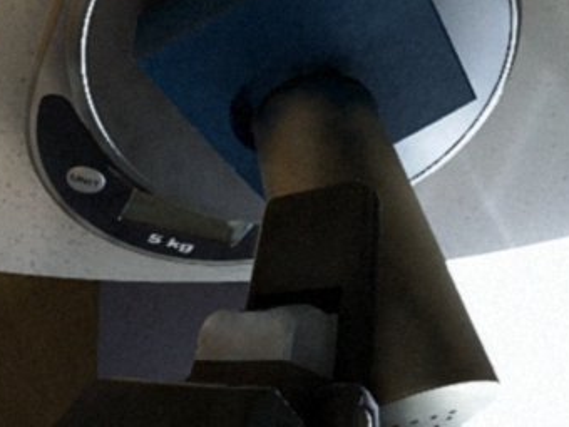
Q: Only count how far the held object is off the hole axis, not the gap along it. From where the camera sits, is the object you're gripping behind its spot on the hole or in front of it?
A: In front

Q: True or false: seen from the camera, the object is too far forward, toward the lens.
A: True

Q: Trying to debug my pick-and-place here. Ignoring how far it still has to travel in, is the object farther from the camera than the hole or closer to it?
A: Closer

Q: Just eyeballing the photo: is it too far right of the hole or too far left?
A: It's too far right.
